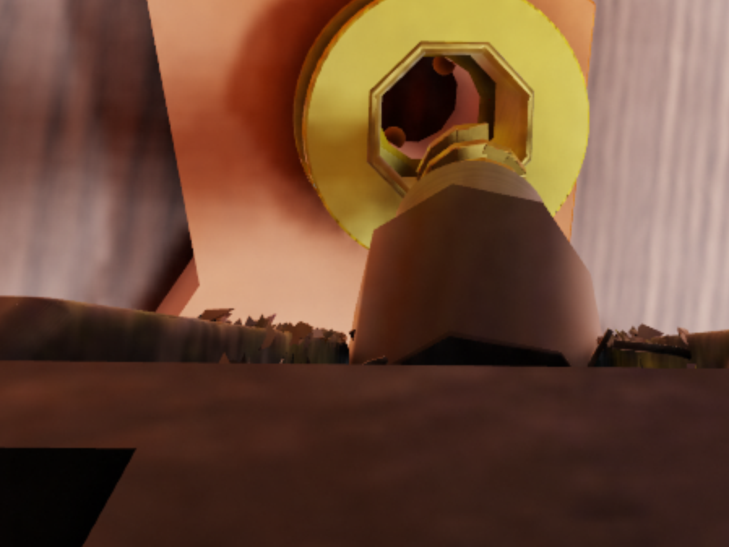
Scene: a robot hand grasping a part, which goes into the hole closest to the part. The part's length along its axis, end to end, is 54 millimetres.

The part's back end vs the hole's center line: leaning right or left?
Left
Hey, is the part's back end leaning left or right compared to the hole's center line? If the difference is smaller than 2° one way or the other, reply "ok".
Left
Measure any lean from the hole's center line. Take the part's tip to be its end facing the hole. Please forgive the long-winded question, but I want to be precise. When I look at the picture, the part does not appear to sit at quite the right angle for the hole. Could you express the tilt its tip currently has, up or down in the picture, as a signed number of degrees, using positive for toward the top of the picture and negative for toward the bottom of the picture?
+12°
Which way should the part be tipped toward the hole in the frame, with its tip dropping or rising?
dropping
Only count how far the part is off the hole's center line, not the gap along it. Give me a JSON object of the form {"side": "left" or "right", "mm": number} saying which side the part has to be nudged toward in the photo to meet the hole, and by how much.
{"side": "left", "mm": 1.3}
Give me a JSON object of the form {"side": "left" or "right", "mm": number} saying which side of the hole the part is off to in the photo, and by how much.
{"side": "right", "mm": 1.3}
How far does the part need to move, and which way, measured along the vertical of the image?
4.3 mm toward the top
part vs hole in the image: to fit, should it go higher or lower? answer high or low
high
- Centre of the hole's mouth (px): (451, 126)
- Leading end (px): (471, 169)
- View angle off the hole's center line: 17°
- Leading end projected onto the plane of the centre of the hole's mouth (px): (462, 162)
